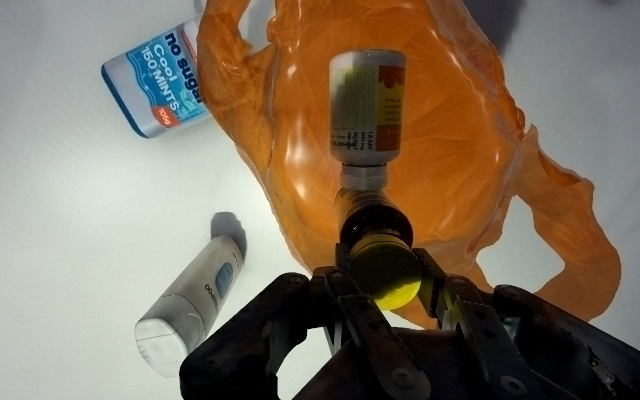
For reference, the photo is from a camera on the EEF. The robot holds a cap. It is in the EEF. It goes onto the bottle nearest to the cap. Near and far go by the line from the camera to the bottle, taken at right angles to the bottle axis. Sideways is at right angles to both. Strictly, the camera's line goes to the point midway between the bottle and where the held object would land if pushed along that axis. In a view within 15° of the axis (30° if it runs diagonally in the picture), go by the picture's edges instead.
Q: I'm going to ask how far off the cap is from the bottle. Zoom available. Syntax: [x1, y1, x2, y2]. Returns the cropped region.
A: [310, 210, 420, 320]
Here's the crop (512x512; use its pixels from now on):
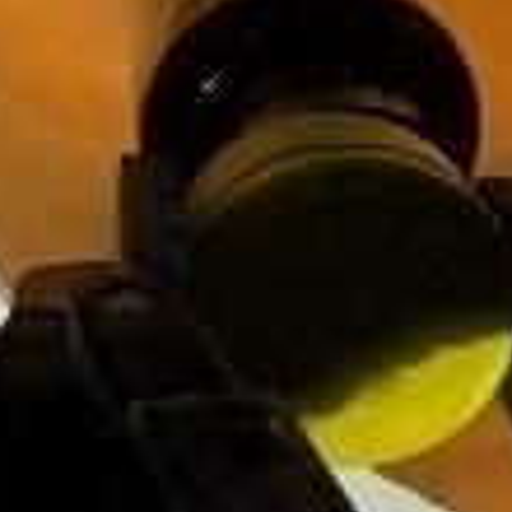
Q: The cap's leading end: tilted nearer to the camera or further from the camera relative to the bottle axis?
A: further
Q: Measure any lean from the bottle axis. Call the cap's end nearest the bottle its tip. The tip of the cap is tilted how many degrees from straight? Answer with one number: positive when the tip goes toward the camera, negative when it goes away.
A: -3.1°
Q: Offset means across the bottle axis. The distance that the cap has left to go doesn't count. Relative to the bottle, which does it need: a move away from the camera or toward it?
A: toward
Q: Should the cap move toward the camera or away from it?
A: toward
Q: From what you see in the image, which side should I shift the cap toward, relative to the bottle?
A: The right
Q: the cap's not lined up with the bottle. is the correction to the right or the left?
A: to the right
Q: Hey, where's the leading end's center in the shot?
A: [325, 260]
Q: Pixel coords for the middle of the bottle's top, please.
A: [347, 223]
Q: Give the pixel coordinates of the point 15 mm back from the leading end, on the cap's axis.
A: [349, 325]
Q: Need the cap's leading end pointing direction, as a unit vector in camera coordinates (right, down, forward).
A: [0.03, -0.25, 0.97]
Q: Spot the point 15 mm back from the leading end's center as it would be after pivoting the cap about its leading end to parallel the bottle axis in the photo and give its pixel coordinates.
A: [352, 331]
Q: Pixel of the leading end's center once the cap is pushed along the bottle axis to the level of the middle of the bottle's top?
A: [319, 244]
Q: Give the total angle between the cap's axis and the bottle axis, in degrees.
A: 3.1°
